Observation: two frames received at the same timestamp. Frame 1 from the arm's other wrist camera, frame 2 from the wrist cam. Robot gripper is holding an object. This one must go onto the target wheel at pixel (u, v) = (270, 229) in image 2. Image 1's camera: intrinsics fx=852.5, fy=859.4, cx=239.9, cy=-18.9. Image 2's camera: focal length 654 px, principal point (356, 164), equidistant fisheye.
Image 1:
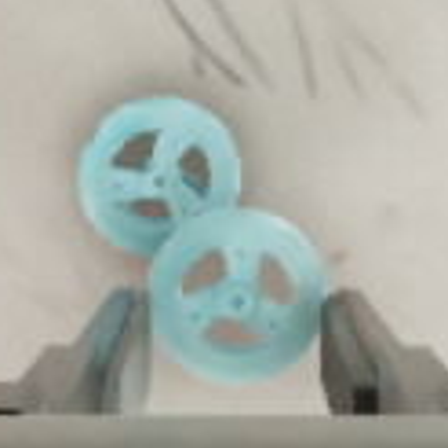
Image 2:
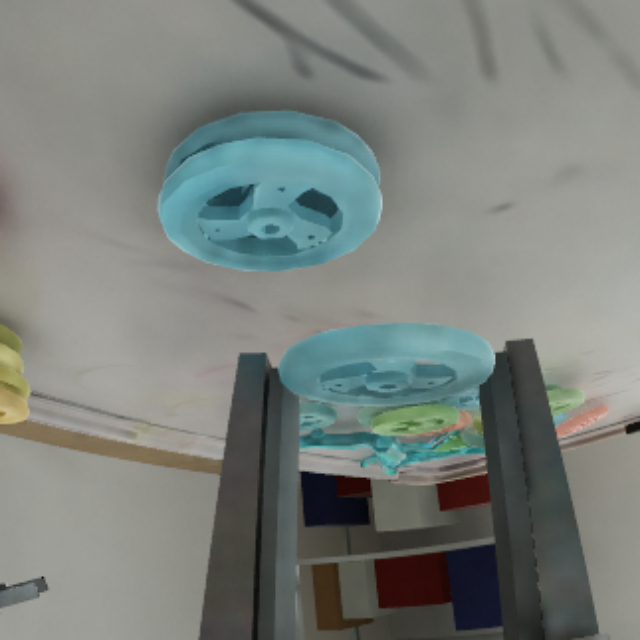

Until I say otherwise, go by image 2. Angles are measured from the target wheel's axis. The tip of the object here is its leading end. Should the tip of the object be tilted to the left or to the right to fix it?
The tip should be tilted to the left.

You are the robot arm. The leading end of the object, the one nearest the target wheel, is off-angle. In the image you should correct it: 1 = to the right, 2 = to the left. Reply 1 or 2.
2

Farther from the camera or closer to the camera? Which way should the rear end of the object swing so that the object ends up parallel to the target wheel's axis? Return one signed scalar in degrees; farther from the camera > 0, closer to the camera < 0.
-0.3

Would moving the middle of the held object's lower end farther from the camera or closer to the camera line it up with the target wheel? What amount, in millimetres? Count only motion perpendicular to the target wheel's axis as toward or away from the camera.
closer, 13.5 mm
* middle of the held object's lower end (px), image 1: (236, 289)
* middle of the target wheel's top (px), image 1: (159, 181)
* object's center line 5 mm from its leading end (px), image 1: (236, 302)
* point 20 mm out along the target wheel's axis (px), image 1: (157, 221)
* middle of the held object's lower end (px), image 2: (386, 353)
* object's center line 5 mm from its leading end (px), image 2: (387, 387)
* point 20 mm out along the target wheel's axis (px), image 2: (275, 372)
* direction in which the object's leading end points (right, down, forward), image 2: [-0.03, -0.83, 0.56]
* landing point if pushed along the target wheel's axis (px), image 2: (375, 264)
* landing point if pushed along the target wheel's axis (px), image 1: (231, 255)

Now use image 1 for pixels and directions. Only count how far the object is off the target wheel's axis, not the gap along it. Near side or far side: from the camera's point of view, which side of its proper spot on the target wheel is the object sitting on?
Far side

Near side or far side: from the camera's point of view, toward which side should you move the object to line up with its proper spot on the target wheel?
Near side
